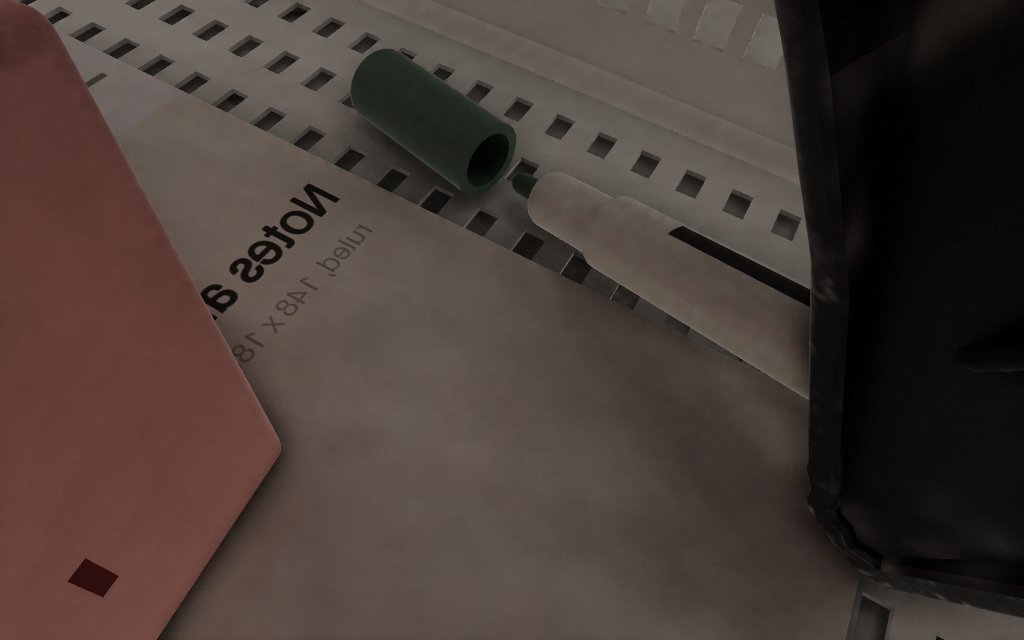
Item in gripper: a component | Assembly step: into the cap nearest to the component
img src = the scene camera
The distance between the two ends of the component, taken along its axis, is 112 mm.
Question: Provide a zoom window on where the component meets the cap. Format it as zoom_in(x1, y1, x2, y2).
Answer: zoom_in(400, 70, 640, 310)
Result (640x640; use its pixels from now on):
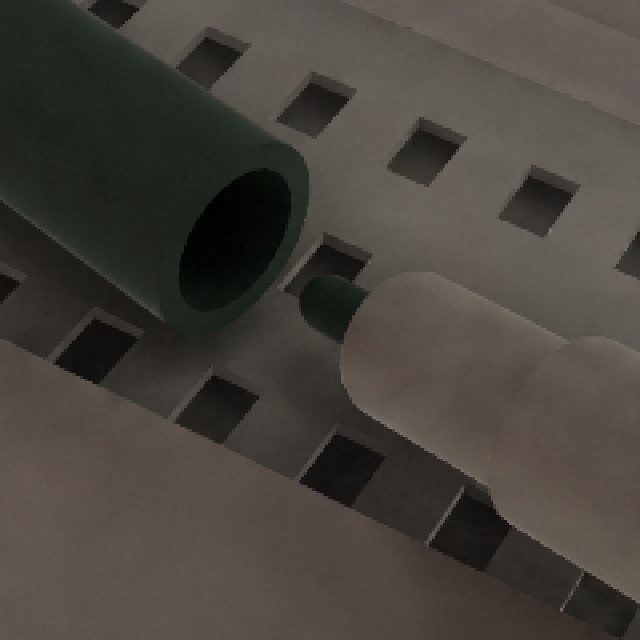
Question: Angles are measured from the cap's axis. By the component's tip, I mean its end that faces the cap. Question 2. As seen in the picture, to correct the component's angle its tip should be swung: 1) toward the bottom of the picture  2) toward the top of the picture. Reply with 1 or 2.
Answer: 2
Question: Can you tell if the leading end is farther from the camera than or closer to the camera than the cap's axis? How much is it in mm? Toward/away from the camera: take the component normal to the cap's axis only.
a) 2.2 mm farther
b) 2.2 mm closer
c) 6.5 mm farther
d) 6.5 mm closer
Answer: c
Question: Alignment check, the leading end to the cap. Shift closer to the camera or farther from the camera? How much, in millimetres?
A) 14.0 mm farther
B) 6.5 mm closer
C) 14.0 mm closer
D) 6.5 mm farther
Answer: B
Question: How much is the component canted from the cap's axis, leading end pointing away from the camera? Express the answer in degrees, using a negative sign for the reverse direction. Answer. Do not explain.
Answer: 15
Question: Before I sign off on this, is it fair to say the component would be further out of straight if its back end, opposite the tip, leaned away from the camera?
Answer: No
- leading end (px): (312, 295)
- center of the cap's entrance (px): (235, 241)
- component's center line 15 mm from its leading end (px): (466, 380)
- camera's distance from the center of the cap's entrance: 11.4 cm
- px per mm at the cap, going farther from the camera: 8.3
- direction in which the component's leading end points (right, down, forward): [-0.63, -0.48, 0.61]
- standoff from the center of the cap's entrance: 3.2 mm
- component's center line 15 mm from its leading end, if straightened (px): (481, 414)
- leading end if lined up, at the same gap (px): (271, 266)
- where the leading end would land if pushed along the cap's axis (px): (278, 270)
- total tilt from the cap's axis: 15°
